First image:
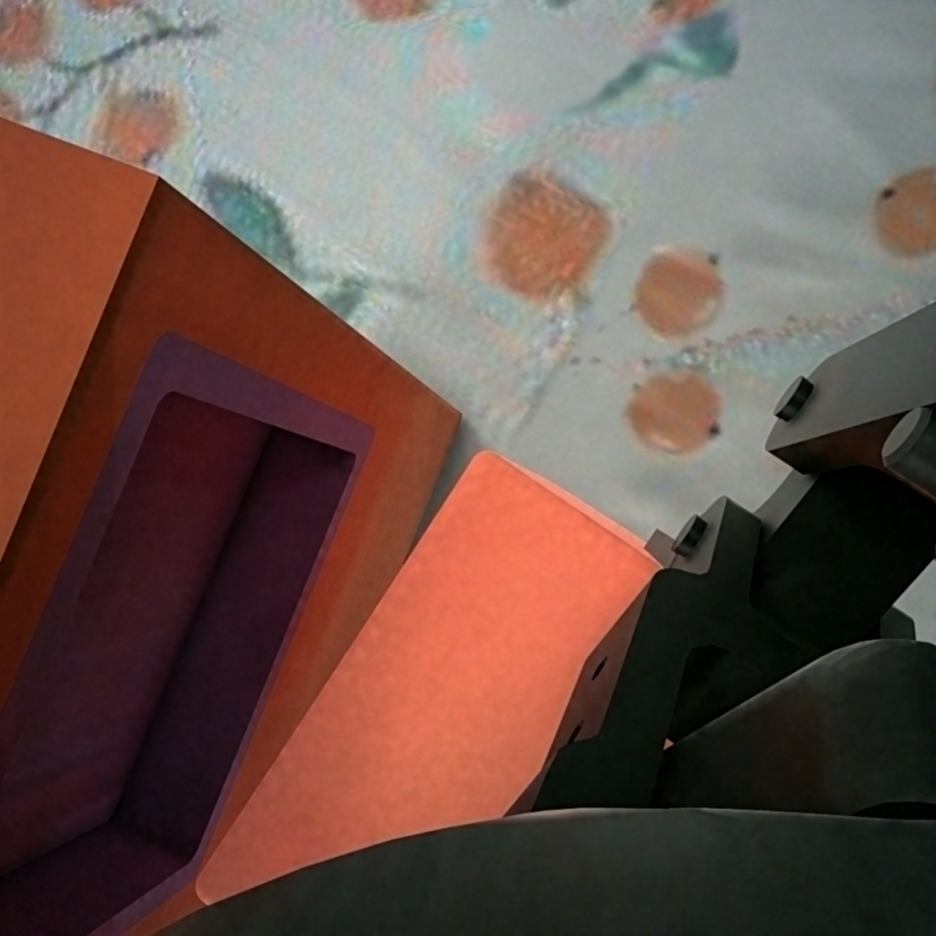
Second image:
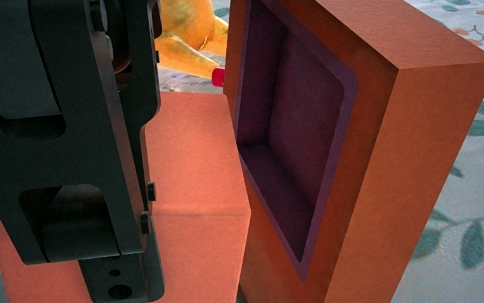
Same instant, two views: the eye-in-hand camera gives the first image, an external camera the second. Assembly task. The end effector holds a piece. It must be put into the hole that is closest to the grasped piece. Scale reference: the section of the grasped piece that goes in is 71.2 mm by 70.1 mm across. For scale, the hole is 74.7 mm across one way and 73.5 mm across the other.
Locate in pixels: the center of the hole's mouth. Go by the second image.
(275, 124)
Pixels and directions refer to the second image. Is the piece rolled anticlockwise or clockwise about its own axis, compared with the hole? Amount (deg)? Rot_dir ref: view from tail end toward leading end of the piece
anticlockwise, 1°
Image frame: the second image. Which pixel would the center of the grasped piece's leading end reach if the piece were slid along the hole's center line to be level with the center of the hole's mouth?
(274, 208)
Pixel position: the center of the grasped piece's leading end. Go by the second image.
(228, 216)
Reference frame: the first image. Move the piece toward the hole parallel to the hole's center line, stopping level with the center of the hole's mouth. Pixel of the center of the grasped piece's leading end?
(293, 596)
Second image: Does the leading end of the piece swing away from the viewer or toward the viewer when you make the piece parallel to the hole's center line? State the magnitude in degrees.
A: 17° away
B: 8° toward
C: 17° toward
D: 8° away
D
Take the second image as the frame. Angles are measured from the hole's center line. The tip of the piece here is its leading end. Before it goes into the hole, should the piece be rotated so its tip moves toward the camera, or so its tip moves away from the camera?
It should be rotated so its tip moves away from the camera.
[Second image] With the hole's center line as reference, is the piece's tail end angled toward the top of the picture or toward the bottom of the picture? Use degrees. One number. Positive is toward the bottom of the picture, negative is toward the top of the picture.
-9
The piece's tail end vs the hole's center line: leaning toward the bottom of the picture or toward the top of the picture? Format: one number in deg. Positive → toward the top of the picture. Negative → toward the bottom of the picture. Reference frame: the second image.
9
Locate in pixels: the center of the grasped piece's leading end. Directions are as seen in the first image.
(398, 643)
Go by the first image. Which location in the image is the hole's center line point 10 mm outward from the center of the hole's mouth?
(246, 715)
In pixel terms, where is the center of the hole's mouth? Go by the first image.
(182, 685)
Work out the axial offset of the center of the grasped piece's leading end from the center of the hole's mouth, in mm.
19.4 mm
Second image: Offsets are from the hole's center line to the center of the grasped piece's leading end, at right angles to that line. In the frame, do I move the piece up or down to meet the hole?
up
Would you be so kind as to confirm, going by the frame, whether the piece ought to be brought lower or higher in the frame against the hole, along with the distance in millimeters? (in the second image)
Higher, 32.1 mm
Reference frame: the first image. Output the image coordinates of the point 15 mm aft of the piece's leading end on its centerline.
(472, 697)
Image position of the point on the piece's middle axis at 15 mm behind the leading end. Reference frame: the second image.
(189, 216)
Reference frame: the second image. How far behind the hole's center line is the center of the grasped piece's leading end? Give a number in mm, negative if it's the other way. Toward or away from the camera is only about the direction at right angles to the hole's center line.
13.3
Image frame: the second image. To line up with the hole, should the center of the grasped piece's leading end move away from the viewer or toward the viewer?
toward
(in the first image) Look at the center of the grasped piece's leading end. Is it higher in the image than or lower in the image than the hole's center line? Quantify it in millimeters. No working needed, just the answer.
higher, 18.4 mm
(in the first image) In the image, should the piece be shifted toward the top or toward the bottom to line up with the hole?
Toward the bottom
